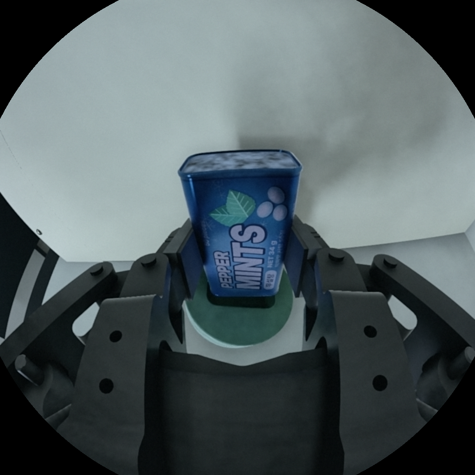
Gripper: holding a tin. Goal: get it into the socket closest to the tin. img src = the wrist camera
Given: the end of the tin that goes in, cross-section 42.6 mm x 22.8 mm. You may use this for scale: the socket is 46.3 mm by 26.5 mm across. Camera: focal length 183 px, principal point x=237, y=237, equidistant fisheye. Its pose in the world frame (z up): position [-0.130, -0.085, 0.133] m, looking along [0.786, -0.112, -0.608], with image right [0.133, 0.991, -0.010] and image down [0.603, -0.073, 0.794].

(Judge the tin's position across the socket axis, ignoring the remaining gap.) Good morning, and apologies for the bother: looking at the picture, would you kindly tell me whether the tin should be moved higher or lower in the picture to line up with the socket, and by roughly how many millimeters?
Lower, by 2.3 mm

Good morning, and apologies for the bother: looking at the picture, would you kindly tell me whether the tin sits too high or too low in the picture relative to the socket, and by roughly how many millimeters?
Too high, by 2.3 mm

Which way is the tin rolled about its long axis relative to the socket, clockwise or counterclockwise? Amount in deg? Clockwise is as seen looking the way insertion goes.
1 degree clockwise

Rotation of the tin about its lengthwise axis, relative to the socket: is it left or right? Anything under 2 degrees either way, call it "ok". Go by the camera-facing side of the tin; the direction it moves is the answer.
ok

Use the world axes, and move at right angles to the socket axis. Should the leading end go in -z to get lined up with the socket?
no

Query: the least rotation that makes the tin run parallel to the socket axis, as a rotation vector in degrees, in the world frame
[3, 8, -14]

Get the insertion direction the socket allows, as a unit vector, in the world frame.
[0.94, -0.35, 0.00]

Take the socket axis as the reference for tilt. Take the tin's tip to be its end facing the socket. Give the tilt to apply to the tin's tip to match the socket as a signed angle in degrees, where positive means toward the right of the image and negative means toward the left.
-14°

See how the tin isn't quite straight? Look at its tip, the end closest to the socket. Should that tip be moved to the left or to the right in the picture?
Left

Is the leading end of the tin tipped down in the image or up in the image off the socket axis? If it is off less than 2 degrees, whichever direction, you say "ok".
down

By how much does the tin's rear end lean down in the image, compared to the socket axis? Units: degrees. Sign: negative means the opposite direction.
-9

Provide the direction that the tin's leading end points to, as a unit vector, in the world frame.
[0.98, -0.10, 0.15]
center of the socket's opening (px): x=242, y=288
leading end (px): x=244, y=281
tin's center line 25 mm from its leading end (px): x=244, y=255
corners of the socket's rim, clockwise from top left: x=208, y=266, x=272, y=273, x=275, y=308, x=205, y=304
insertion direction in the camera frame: [-0.22, 0.59, 0.78]
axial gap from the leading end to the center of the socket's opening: 6.8 mm
